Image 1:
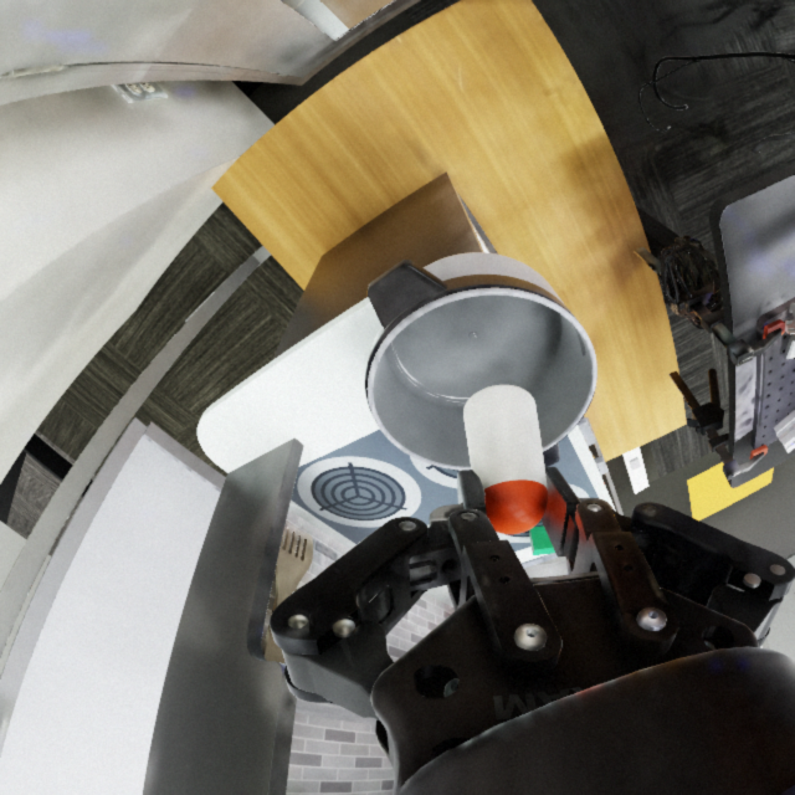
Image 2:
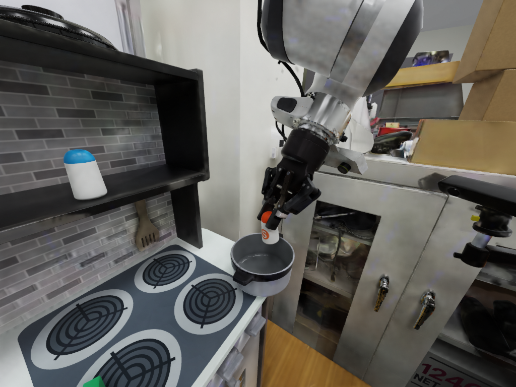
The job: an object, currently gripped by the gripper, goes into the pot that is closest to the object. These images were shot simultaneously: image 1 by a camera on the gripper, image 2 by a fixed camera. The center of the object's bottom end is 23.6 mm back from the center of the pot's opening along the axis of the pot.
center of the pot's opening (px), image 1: (485, 397)
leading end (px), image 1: (498, 406)
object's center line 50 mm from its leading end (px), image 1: (512, 505)
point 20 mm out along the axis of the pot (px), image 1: (490, 424)
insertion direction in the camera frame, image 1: [0.04, -0.66, 0.75]
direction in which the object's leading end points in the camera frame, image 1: [0.03, -0.76, 0.65]
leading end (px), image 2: (270, 239)
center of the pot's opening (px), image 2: (262, 250)
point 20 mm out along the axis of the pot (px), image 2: (263, 242)
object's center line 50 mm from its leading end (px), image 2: (268, 217)
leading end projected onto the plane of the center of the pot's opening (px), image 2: (270, 249)
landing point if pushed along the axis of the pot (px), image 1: (491, 374)
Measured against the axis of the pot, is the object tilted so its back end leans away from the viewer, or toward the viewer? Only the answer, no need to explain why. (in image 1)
away
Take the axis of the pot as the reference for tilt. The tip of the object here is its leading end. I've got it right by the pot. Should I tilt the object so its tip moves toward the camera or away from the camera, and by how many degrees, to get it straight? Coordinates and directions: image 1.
Tip away from the camera, 8°
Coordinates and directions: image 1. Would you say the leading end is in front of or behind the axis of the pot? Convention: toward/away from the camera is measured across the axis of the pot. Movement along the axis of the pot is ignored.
in front
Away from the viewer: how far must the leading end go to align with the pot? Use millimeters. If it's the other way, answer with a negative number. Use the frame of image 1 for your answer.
14
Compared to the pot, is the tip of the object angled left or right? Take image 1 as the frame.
Right.
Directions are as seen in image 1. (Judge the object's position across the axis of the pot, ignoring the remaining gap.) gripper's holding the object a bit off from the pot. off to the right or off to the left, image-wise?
to the right
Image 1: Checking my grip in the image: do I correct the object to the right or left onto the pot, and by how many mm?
Left, 5 mm
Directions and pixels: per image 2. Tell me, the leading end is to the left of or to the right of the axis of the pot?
right
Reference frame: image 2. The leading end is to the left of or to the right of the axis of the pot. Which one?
right
